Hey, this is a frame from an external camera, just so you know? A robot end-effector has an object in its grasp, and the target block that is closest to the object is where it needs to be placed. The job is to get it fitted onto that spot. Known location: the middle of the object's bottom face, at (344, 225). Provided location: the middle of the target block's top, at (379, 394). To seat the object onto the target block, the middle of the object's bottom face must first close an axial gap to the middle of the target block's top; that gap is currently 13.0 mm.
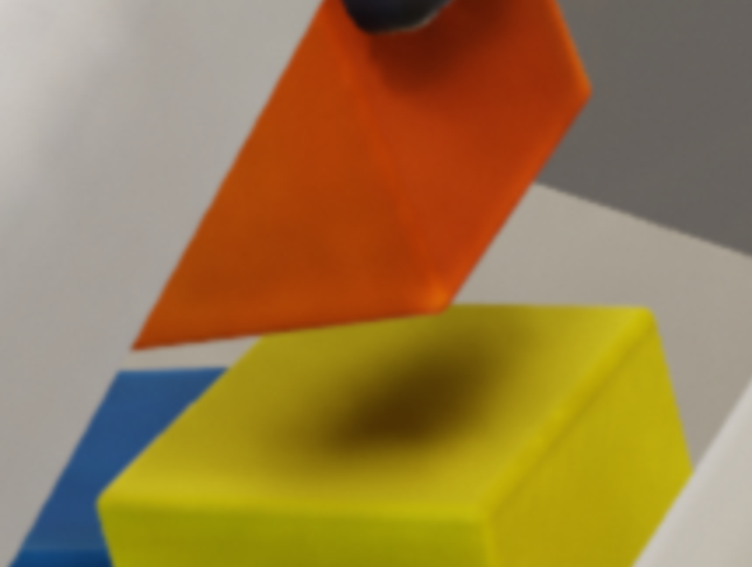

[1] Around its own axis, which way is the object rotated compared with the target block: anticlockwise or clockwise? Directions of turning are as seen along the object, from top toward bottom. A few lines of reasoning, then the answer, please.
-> Across its bottom, its midline runs from (166, 248) to (527, 201)
Matched to the target block, that would run from (172, 240) to (522, 209)
So it's rolled about 4° anticlockwise
So: Anticlockwise

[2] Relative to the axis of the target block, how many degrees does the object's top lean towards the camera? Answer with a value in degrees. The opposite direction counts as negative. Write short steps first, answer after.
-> Bottom at (344, 225)
10 mm back along its center line: (295, 100)
If it were straight, that would be at (313, 94)
The difference has a component of 1.2 px nearer to the camera
At about 5.34 px/mm, that's 1.2 / 5.34 = 0.2 mm
Its top leans asin(0.2 / 10) = 1° that way, so its bottom points further from the camera
So: +1

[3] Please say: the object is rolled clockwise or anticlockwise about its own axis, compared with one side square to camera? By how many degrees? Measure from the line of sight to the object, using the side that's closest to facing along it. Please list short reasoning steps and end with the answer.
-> Across its bottom, its midline runs from (166, 248) to (527, 201)
Square to the camera, that would run from (149, 302) to (537, 148)
So it's rolled about 32° clockwise
So: Clockwise, 32°
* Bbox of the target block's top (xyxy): [87, 293, 663, 505]
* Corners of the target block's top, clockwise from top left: (87, 491), (289, 293), (663, 300), (478, 505)
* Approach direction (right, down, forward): [0.19, 0.93, 0.33]
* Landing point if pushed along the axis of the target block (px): (383, 392)
